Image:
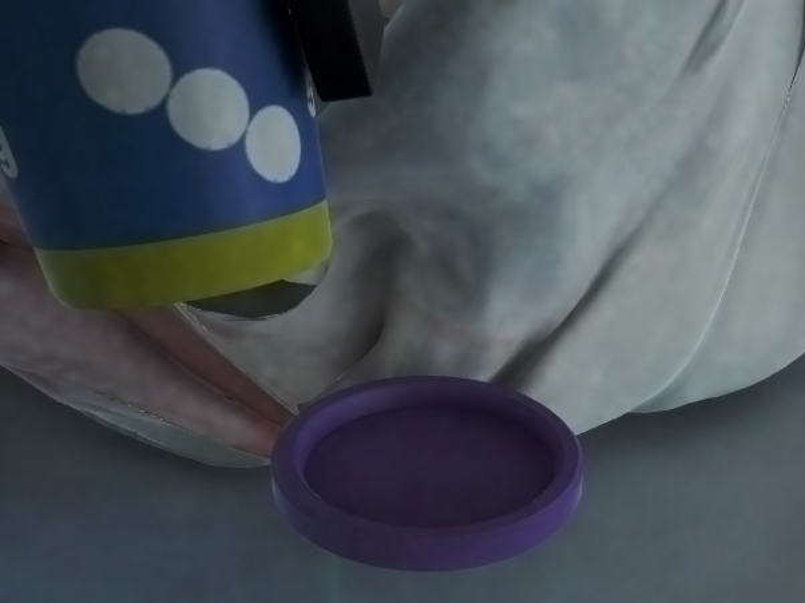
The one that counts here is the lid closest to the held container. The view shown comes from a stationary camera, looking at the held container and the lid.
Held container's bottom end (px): [199, 274]
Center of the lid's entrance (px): [431, 448]
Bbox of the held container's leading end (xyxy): [54, 243, 334, 311]
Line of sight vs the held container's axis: 80 degrees
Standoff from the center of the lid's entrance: 32 mm
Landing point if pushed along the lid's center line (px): [221, 461]
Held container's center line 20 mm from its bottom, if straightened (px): [183, 136]
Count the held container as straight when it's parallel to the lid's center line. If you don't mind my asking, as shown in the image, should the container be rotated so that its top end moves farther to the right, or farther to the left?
Its top end should move 10° farther to the right.
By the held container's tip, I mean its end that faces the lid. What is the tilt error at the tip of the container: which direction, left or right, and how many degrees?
Right, 10°
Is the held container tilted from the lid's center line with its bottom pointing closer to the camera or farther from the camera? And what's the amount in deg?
14 degrees closer
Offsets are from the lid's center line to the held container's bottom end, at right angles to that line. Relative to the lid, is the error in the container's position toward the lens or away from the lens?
Toward the lens
